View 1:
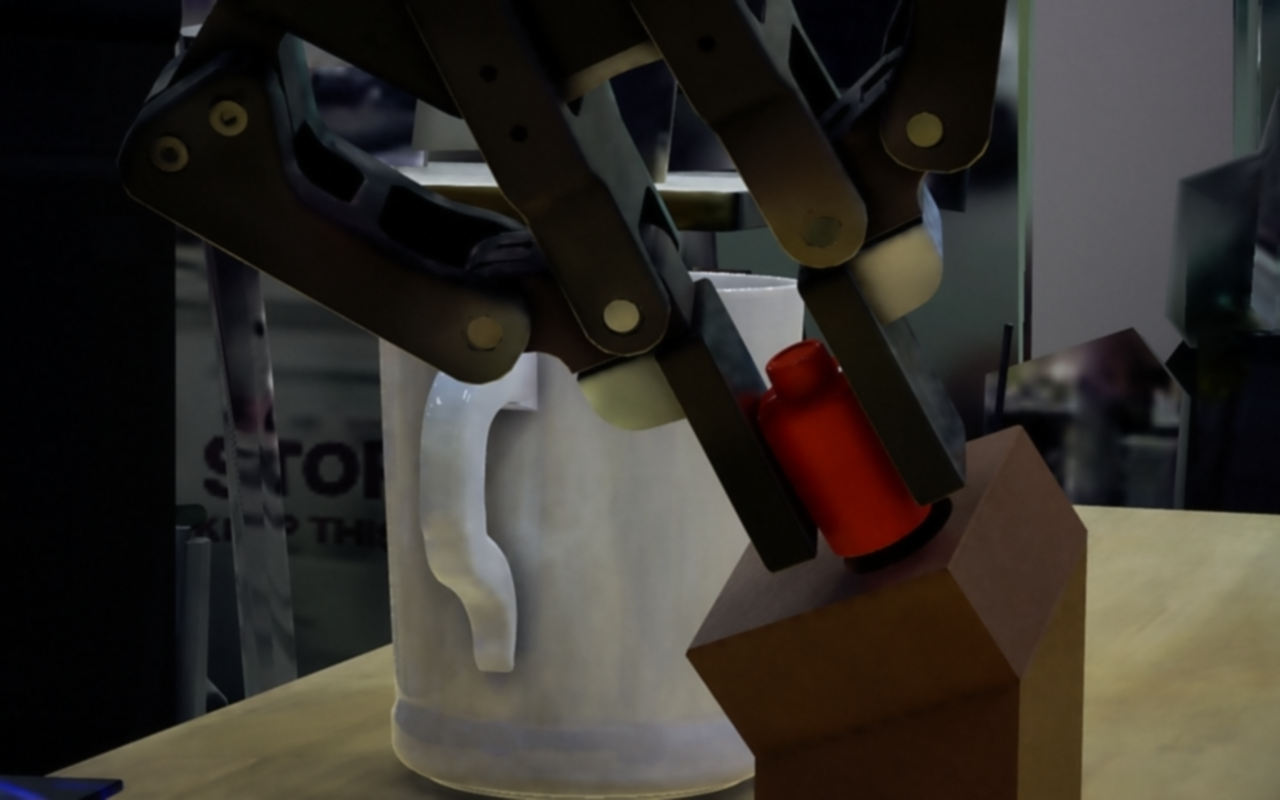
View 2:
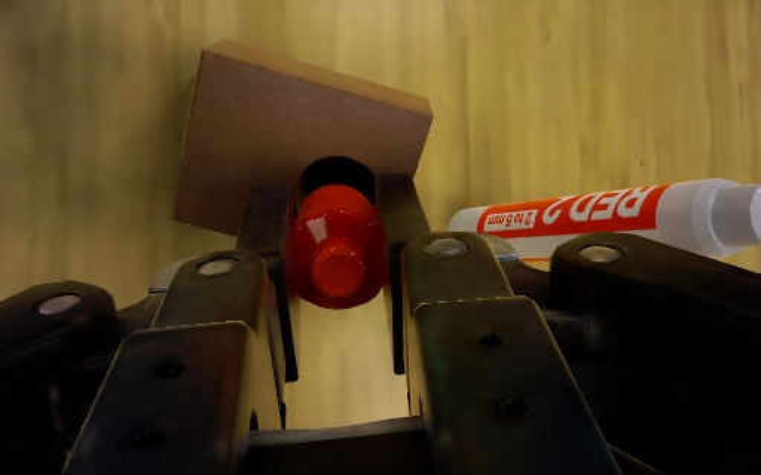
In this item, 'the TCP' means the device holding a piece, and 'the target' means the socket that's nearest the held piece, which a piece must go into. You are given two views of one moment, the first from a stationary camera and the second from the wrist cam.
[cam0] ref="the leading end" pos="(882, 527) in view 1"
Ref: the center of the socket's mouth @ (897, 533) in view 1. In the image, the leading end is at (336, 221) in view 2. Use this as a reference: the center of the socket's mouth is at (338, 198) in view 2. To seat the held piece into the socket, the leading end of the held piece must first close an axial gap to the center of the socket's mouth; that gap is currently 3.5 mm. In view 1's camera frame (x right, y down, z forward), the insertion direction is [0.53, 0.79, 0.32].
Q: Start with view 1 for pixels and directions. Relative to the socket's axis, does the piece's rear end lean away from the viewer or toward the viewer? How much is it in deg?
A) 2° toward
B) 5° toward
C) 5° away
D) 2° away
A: D
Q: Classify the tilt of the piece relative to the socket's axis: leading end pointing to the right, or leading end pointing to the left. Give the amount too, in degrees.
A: left, 5°
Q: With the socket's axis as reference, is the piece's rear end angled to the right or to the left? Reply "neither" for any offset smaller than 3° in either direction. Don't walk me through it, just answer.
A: right
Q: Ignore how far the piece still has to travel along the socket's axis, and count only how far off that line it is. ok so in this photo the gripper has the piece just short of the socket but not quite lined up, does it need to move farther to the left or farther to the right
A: farther to the right
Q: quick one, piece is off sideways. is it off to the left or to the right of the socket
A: to the left
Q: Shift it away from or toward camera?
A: Away
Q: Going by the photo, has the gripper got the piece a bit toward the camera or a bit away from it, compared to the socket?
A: A bit toward the camera, 3.4 mm.
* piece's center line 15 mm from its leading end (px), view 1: (835, 436)
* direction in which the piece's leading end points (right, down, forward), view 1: [0.45, 0.85, 0.29]
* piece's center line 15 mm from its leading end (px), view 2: (337, 245)
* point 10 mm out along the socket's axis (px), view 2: (334, 215)
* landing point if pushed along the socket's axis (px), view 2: (337, 215)
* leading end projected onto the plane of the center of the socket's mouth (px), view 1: (894, 546)
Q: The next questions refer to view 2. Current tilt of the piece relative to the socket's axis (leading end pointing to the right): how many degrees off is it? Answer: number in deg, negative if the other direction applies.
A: -4
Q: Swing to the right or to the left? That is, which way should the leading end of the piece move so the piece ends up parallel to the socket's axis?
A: right
